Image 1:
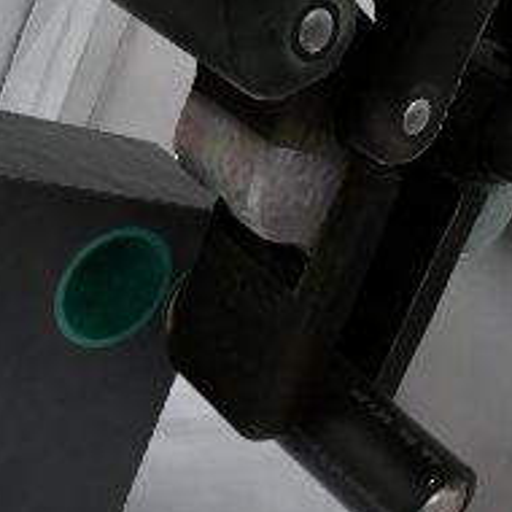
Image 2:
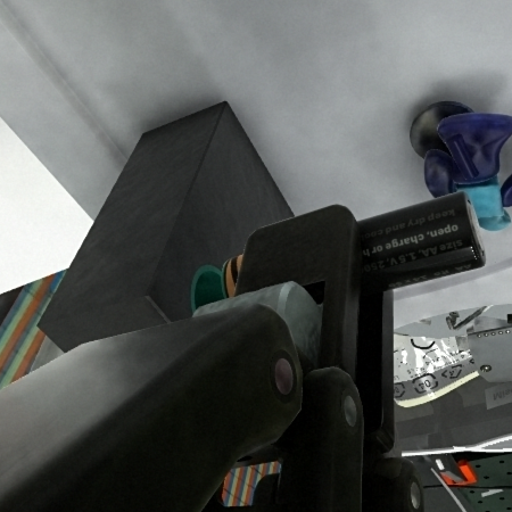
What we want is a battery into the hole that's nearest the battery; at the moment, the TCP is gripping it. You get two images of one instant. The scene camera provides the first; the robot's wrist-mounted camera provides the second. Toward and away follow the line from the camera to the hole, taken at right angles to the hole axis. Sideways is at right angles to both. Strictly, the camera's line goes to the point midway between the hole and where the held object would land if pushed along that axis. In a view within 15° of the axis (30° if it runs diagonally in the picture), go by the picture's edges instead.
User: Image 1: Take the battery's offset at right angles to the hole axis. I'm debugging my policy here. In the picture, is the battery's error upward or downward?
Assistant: Upward
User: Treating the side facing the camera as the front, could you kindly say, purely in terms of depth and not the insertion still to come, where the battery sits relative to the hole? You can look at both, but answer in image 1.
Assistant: Behind it
